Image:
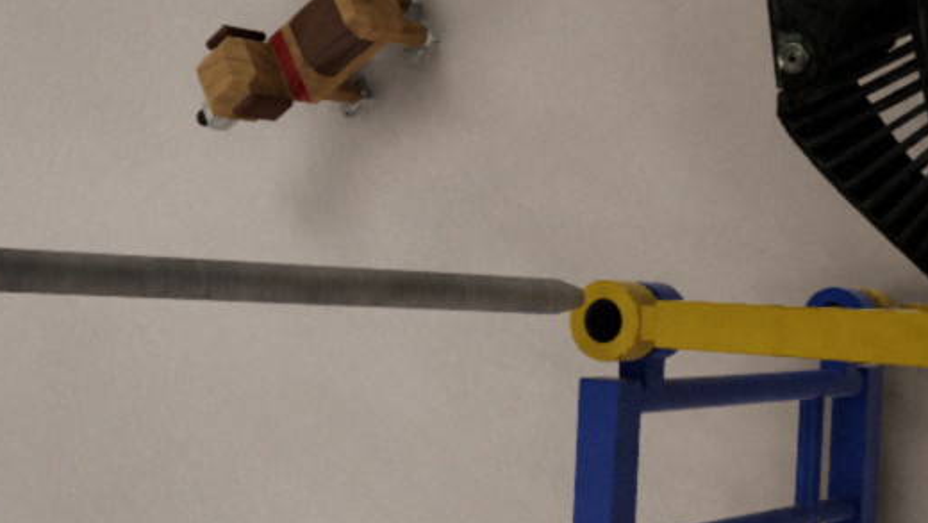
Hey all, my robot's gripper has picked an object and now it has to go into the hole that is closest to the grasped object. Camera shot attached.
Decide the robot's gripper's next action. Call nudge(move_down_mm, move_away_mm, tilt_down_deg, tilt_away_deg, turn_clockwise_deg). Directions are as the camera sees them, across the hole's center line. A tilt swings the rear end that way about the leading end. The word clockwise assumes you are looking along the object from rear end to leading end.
nudge(3.9, 0.0, 2, -16, 0)
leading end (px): (578, 297)
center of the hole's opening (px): (603, 320)
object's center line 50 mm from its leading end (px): (324, 285)
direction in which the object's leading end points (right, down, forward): [0.86, 0.05, 0.52]
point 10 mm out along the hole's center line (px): (570, 321)
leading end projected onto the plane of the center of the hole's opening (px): (602, 298)
